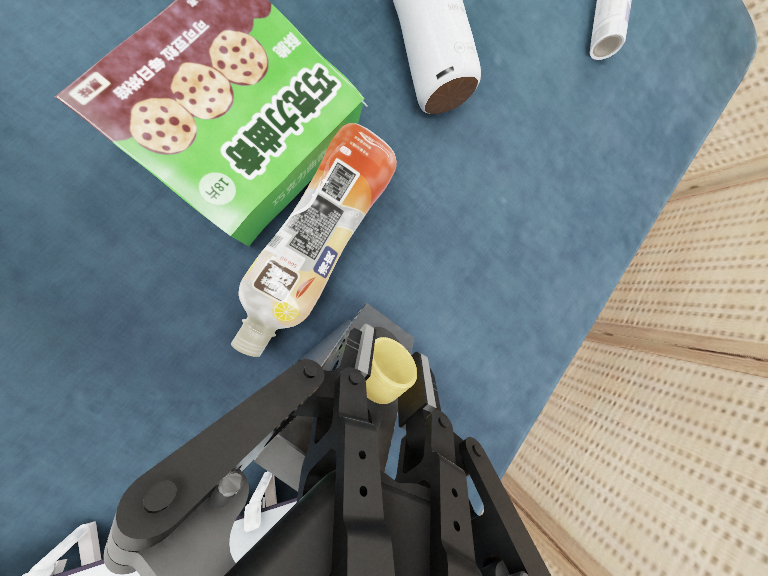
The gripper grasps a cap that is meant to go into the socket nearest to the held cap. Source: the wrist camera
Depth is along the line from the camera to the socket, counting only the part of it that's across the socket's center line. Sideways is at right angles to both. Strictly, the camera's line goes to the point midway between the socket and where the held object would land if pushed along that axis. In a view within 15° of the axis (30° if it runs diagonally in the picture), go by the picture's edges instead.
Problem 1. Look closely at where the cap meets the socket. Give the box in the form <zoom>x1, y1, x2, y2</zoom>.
<zoom>290, 320, 430, 460</zoom>
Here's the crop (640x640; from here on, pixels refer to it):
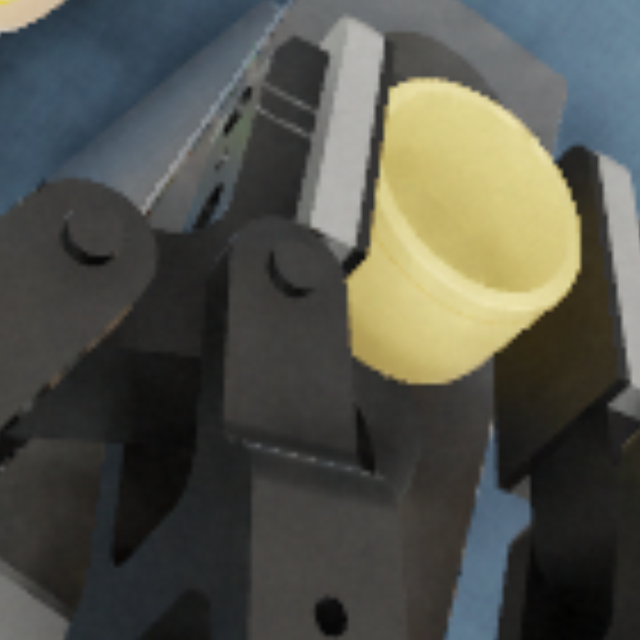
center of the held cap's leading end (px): (393, 268)
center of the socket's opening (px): (318, 399)
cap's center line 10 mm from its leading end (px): (437, 225)
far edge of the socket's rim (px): (379, 334)
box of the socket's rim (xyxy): [208, 288, 420, 529]
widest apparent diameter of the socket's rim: 256 px
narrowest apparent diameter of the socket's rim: 193 px
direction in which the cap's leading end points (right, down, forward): [-0.54, 0.69, 0.48]
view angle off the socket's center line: 42°
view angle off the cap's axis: 46°
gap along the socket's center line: 19.5 mm
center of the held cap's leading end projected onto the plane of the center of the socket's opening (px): (314, 350)

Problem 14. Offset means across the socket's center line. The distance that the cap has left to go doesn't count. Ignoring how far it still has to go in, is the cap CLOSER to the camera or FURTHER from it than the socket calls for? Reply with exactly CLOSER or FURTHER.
FURTHER

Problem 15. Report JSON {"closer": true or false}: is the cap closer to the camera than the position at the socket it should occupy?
{"closer": false}

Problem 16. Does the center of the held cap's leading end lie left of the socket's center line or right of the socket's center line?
left

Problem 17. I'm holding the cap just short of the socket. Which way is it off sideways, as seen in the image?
Left.

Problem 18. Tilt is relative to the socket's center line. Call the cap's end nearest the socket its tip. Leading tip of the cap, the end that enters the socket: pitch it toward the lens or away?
Toward the lens

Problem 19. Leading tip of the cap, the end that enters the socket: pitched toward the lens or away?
Away
